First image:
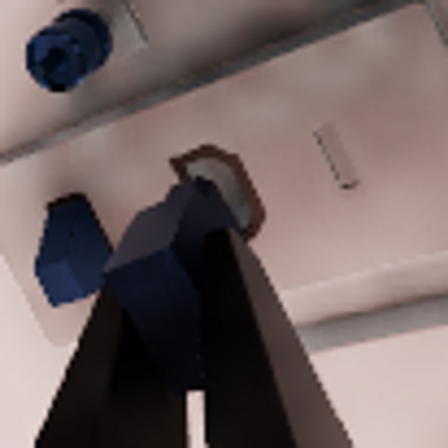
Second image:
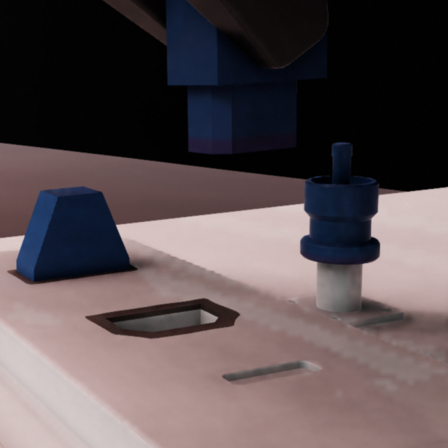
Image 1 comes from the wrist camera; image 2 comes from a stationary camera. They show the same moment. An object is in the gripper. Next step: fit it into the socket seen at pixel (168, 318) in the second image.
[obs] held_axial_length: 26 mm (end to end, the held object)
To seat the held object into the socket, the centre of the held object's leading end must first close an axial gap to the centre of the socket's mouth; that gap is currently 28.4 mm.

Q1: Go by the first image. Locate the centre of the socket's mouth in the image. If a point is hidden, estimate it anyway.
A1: [221, 195]
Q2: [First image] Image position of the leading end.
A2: [212, 218]
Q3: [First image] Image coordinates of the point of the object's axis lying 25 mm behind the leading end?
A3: [175, 317]
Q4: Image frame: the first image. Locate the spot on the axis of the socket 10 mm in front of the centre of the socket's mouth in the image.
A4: [212, 220]
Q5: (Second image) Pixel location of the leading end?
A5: [247, 148]
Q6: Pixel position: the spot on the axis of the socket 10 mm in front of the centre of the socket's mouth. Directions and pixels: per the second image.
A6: [168, 259]
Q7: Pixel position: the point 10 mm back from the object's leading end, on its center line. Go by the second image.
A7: [246, 83]
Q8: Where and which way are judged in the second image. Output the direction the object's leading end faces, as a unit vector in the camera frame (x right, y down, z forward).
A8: [0.05, 0.99, 0.15]
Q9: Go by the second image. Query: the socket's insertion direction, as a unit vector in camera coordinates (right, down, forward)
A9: [0.04, 0.98, 0.17]
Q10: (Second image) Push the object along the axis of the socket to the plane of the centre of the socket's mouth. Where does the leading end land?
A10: [245, 325]
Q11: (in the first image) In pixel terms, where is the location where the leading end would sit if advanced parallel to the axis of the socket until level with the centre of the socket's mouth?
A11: [237, 147]
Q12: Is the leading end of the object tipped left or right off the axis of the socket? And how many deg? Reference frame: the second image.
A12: right, 1°
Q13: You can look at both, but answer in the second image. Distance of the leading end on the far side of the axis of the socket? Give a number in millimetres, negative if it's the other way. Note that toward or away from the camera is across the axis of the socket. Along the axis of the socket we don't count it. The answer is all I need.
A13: -2.2
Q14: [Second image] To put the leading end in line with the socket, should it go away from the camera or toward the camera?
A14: away
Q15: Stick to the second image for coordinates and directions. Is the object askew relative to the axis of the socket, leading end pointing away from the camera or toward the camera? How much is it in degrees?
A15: toward, 1°
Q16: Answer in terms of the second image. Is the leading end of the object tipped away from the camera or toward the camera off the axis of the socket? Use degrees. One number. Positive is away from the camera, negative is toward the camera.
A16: -1
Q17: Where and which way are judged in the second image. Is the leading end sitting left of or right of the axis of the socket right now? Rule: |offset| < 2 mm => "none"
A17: right
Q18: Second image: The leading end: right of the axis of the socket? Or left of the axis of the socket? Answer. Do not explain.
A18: right
